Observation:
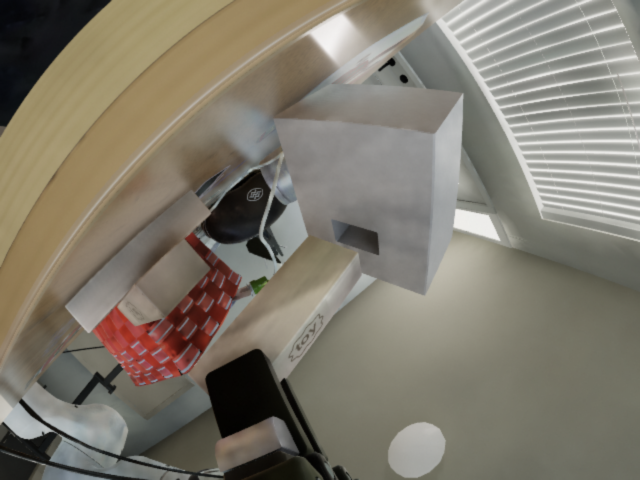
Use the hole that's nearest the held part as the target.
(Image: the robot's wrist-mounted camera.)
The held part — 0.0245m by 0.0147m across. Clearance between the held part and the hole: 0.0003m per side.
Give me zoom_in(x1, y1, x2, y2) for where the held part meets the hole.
zoom_in(180, 150, 420, 390)
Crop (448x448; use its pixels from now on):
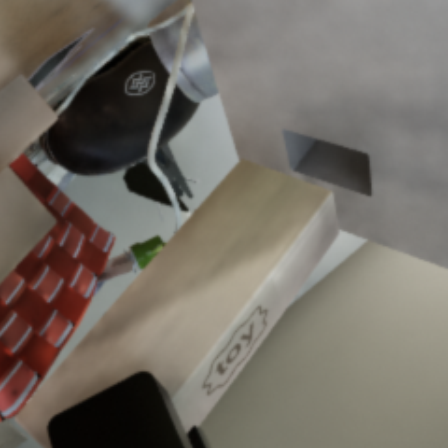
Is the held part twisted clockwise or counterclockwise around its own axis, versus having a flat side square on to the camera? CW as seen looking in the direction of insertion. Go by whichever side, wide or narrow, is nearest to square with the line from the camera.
counterclockwise
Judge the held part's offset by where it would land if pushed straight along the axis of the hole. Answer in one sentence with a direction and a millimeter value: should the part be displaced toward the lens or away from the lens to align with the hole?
It should be displaced 9.1 mm away from the lens.
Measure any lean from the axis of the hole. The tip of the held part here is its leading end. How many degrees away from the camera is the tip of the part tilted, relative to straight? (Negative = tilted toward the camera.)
-2°
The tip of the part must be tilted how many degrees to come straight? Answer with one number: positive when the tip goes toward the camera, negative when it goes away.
-2°
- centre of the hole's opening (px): (327, 162)
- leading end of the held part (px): (290, 195)
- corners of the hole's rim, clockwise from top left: (281, 128), (368, 154), (372, 197), (290, 170)
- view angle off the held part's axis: 60°
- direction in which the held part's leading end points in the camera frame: [0.56, -0.66, 0.50]
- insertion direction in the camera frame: [0.55, -0.65, 0.52]
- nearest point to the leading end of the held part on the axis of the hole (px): (286, 216)
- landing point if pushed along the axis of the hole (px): (333, 140)
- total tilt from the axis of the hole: 2°
